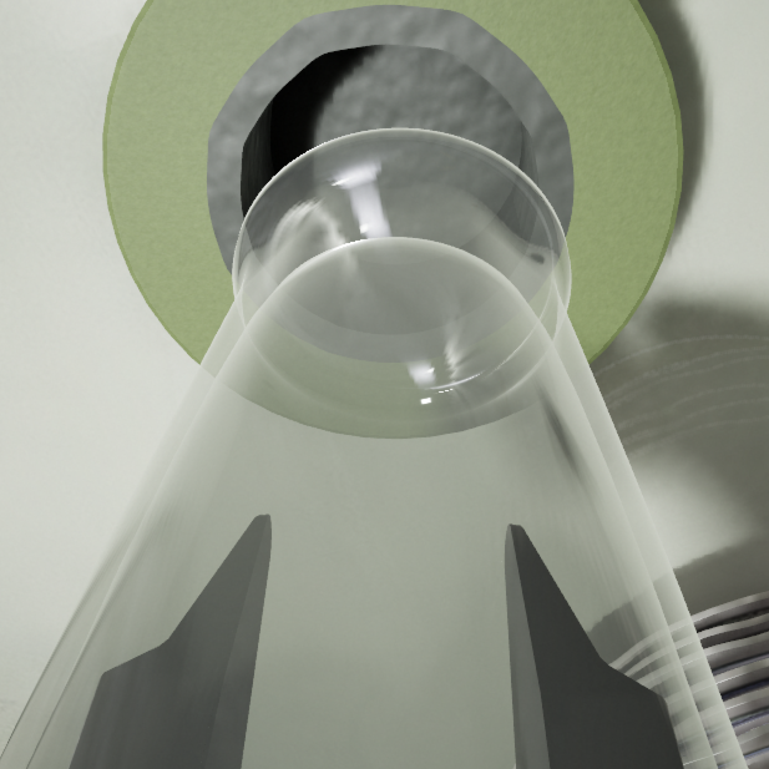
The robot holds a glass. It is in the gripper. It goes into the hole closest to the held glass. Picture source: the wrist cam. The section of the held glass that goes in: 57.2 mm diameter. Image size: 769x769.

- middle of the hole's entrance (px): [387, 200]
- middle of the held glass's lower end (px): [400, 275]
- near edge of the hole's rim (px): [402, 40]
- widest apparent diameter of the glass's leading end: 324 px
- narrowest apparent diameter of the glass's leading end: 269 px
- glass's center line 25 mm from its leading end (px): [396, 370]
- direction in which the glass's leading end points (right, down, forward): [0.05, -0.68, 0.73]
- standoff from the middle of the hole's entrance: 0.0310 m
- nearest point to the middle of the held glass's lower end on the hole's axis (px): [380, 258]
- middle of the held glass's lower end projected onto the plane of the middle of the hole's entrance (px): [405, 214]
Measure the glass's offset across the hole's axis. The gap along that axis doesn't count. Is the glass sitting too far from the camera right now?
Yes
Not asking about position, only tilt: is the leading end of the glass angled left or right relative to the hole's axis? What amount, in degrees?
1° left
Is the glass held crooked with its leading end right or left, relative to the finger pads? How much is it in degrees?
0°
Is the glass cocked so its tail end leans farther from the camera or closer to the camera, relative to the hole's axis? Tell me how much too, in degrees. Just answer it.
12° farther
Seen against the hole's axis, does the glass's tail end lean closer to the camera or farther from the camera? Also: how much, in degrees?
12° farther
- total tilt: 12°
